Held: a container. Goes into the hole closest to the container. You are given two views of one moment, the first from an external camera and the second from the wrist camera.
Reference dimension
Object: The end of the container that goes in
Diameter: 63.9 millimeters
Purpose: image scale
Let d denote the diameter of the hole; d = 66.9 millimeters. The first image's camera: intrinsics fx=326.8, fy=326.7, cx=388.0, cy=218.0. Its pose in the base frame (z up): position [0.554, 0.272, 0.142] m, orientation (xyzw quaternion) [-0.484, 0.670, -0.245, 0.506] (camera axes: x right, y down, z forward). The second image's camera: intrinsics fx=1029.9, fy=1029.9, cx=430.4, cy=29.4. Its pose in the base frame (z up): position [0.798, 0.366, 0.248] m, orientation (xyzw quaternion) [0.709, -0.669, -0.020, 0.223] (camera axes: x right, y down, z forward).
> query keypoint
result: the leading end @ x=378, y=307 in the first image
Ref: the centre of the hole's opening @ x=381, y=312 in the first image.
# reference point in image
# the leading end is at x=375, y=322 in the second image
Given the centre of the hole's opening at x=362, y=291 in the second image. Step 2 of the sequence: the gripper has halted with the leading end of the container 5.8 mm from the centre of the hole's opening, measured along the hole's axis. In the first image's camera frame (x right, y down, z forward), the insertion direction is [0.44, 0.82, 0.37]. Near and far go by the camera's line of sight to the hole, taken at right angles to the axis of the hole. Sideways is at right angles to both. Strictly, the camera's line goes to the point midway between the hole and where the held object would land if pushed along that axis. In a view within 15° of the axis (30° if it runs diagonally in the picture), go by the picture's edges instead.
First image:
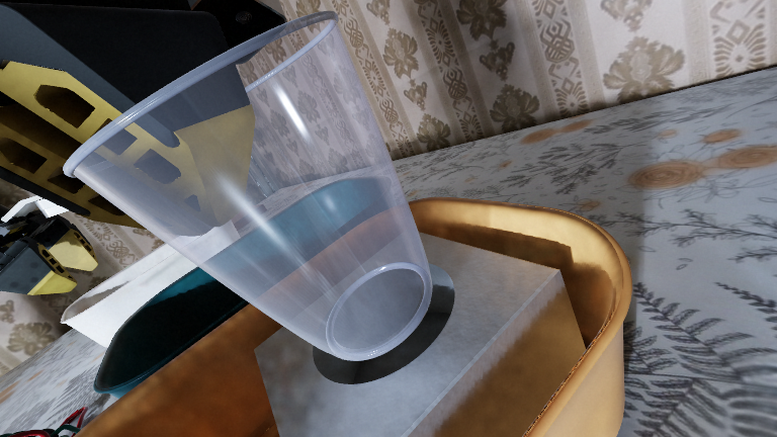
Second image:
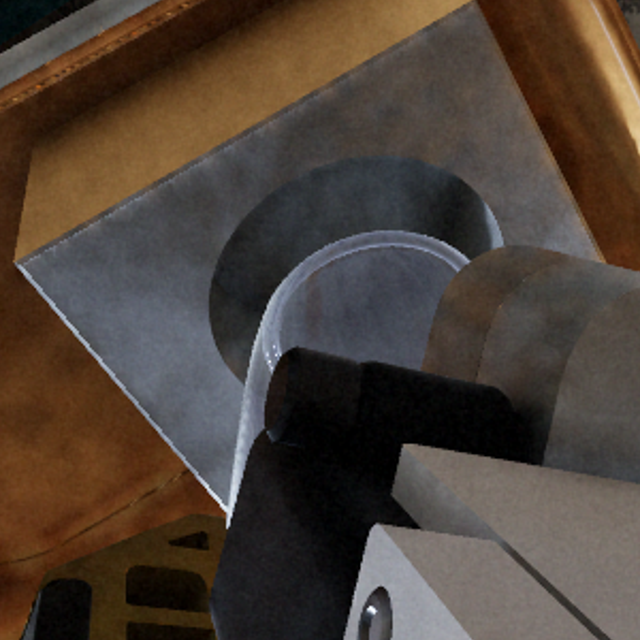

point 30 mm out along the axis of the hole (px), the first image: x=347, y=258
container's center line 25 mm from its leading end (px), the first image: x=346, y=264
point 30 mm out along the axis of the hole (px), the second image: x=395, y=379
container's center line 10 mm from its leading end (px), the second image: x=383, y=353
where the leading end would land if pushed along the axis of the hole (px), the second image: x=369, y=306
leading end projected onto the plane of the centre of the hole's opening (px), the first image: x=385, y=317
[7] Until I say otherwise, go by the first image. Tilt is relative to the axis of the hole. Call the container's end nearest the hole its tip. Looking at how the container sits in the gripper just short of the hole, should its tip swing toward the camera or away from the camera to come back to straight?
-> Its tip should swing 2.8° toward the camera.
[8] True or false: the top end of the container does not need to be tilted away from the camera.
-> False
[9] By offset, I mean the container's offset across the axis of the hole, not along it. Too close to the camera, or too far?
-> Too close.
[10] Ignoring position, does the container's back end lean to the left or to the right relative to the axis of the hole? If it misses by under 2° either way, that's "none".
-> left
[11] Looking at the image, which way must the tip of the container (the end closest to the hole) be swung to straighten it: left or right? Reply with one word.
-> left
